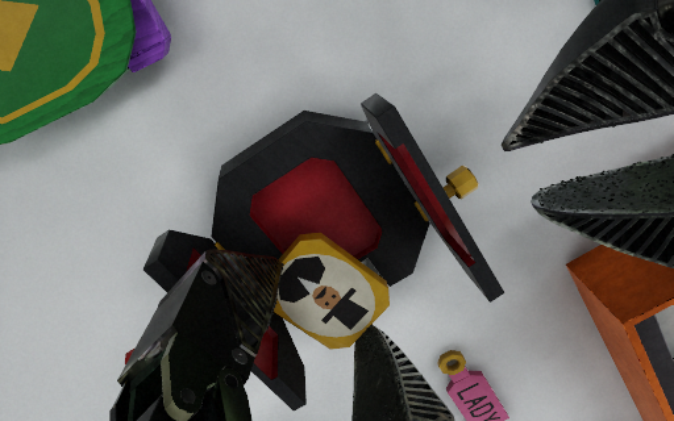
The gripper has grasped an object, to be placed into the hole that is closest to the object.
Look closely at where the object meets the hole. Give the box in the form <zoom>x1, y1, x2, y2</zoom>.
<zoom>140, 31, 530, 421</zoom>
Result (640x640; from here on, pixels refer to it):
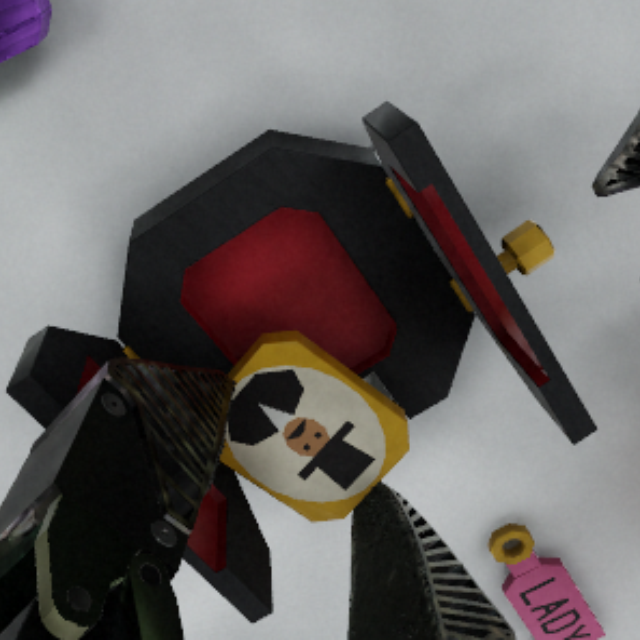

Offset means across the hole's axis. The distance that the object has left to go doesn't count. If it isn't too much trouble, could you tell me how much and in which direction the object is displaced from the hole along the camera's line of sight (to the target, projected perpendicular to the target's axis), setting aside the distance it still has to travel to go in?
29 mm away from the camera

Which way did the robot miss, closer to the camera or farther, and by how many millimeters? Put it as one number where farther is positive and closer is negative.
+29 mm

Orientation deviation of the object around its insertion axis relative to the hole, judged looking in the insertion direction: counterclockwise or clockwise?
counterclockwise

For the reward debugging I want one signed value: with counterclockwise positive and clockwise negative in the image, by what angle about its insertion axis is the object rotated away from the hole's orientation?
17°

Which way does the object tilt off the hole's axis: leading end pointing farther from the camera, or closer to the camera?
farther

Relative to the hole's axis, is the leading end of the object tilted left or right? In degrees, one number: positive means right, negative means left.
2

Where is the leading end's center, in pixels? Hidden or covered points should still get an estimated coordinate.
[303, 422]

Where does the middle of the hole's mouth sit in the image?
[291, 315]

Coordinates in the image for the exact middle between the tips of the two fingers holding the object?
[300, 420]

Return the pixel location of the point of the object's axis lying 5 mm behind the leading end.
[304, 432]

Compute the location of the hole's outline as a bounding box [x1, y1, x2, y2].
[181, 211, 396, 407]

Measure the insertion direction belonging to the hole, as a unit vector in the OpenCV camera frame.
[-0.12, -0.46, 0.88]

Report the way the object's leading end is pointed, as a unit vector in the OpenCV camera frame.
[-0.07, -0.34, 0.94]

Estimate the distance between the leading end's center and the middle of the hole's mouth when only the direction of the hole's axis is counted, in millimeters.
4

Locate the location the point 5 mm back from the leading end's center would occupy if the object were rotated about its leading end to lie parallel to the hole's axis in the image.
[305, 434]

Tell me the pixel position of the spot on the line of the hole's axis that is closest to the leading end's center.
[293, 324]

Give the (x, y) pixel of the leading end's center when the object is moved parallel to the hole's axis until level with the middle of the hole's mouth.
[302, 412]
